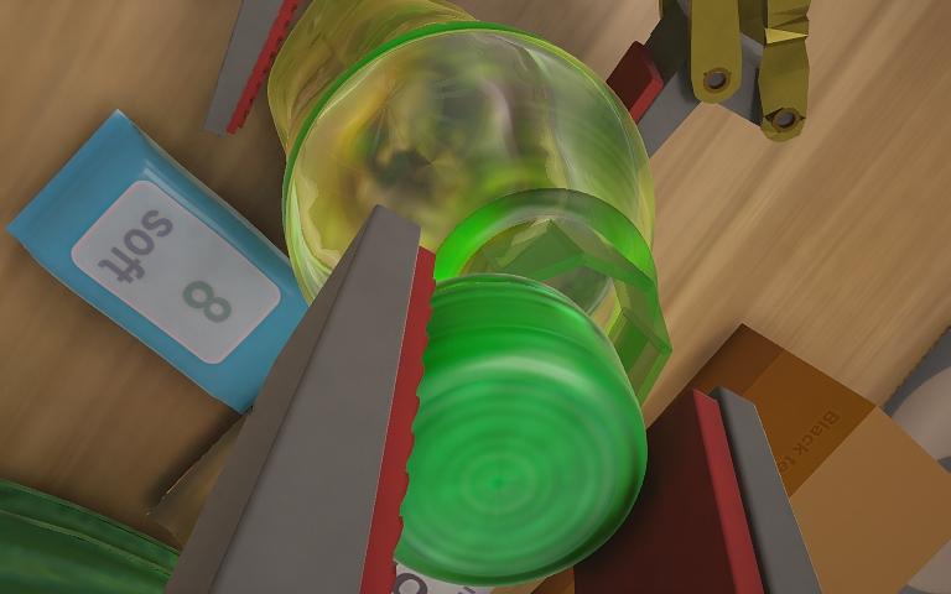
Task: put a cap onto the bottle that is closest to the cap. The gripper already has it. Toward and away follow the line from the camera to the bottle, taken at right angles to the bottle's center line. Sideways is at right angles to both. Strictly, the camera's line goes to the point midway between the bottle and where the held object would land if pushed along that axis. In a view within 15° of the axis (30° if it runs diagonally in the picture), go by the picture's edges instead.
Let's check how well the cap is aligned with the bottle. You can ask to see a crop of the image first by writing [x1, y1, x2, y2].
[190, 4, 780, 594]
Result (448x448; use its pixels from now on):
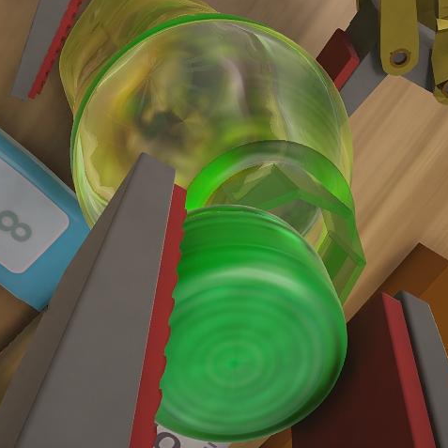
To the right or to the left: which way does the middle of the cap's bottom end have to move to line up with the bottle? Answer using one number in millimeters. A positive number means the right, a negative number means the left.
10.5
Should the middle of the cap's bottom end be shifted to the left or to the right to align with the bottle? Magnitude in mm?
Right, 10.5 mm
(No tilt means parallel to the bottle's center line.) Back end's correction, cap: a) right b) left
a
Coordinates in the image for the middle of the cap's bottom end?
(223, 290)
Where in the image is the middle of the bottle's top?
(291, 265)
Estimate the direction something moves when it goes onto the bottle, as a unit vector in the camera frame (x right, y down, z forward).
[-0.20, -0.35, 0.91]
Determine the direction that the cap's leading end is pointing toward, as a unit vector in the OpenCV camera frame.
[-0.07, -0.44, 0.89]
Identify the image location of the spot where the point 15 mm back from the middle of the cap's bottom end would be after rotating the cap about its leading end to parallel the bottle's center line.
(248, 343)
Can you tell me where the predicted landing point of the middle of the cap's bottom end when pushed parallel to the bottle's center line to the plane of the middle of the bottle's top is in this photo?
(219, 281)
